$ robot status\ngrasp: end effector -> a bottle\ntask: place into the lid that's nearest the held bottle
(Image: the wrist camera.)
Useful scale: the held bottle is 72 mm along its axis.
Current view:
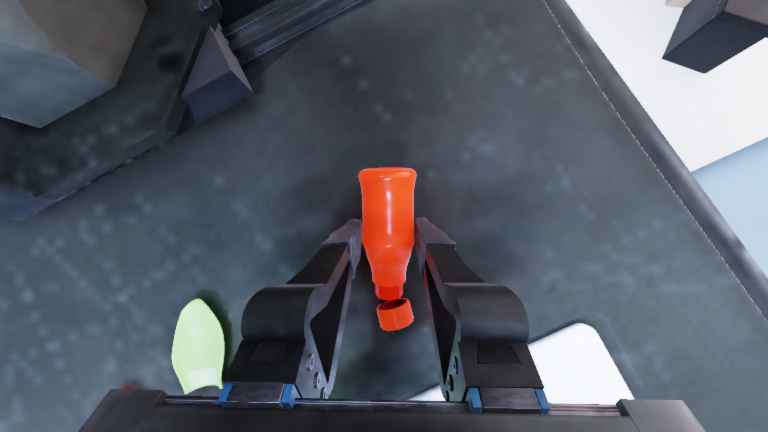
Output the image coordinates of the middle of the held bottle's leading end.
[389, 293]

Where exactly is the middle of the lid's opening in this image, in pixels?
[392, 304]

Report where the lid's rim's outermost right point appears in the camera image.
[406, 300]

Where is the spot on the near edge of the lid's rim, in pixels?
[393, 308]

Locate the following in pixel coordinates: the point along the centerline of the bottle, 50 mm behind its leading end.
[388, 209]

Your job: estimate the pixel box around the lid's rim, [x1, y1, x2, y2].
[378, 298, 406, 309]

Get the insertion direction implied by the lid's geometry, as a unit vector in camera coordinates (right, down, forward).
[0.25, 0.97, -0.02]

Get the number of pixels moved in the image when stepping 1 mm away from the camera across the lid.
0.5

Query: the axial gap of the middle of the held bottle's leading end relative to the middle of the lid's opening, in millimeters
7.8 mm

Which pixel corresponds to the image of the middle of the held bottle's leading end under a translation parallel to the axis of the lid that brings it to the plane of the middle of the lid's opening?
[392, 307]

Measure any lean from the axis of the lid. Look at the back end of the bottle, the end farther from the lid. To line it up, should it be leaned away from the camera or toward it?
Away

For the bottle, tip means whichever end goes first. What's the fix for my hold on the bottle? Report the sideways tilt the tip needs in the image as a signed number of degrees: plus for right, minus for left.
12°

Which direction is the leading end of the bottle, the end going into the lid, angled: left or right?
left
